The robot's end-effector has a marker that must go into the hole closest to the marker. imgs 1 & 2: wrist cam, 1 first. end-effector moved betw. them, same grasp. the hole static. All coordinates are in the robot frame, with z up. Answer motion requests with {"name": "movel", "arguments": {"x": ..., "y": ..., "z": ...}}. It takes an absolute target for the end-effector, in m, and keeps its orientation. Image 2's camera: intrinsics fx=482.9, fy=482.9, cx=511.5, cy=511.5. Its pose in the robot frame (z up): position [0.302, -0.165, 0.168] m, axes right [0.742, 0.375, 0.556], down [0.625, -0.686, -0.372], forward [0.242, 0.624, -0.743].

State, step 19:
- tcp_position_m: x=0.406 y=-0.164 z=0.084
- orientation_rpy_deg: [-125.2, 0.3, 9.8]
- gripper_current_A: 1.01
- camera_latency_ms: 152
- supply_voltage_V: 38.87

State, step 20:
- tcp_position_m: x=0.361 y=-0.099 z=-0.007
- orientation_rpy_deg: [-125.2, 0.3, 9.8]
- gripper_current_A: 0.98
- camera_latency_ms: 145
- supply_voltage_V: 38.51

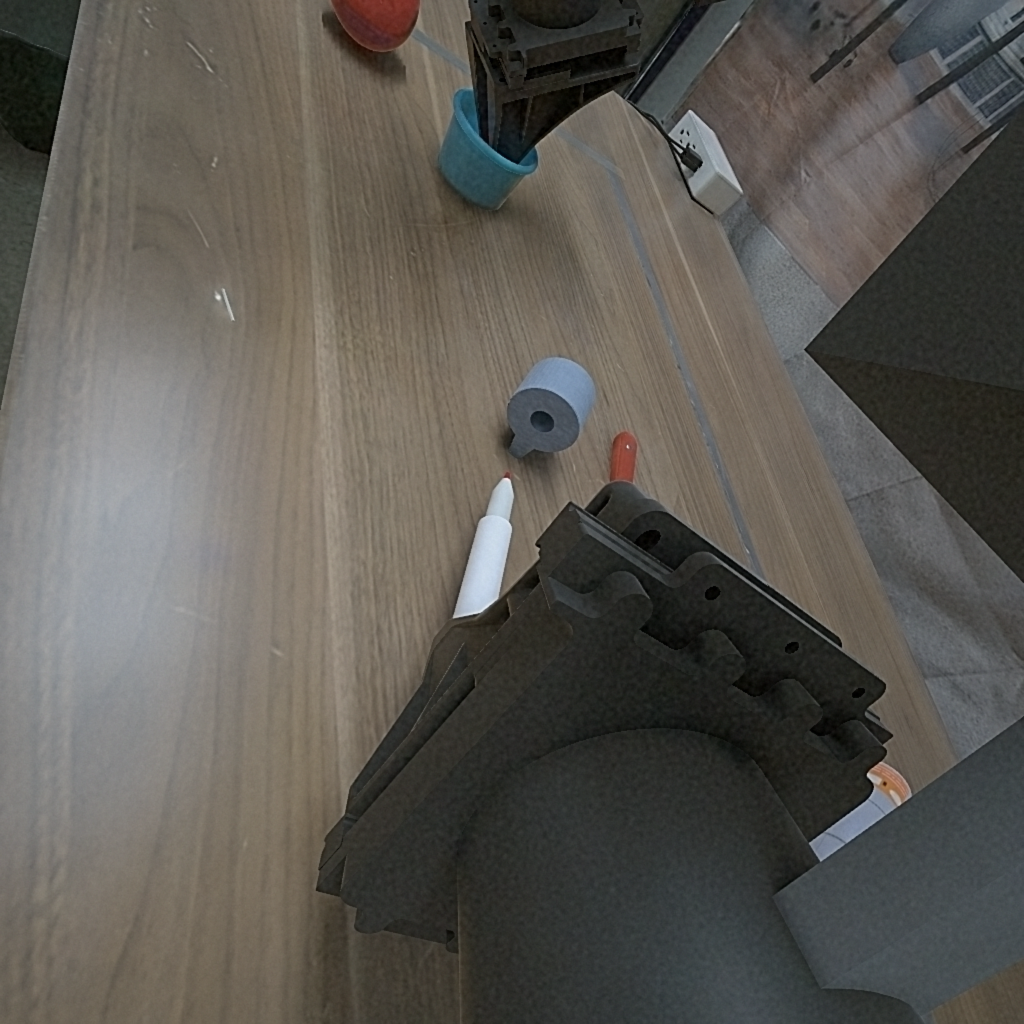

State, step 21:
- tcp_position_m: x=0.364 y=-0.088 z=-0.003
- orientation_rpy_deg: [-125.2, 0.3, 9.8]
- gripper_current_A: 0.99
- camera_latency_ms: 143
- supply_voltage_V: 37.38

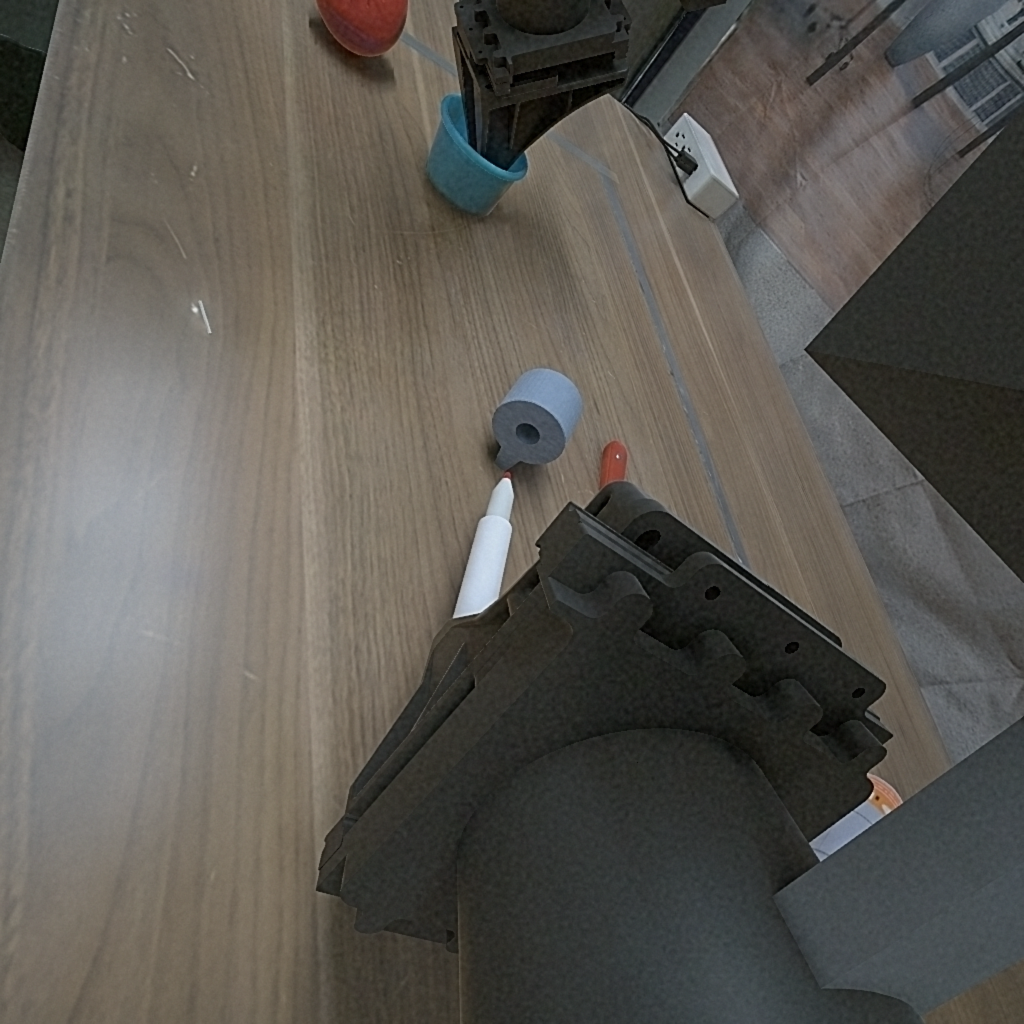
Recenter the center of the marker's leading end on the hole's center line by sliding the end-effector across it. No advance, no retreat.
{"name": "movel", "arguments": {"x": 0.362, "y": -0.088, "z": -0.004}}
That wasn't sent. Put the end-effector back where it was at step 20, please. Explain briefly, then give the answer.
Now at x=0.364 y=-0.088 z=-0.003
Move by x=-0.003 y=-0.011 z=-0.004
x: 0.364 - 0.003 = 0.361
y: -0.088 - 0.011 = -0.099
z: -0.003 - 0.004 = -0.007
Answer: {"name": "movel", "arguments": {"x": 0.361, "y": -0.099, "z": -0.007}}
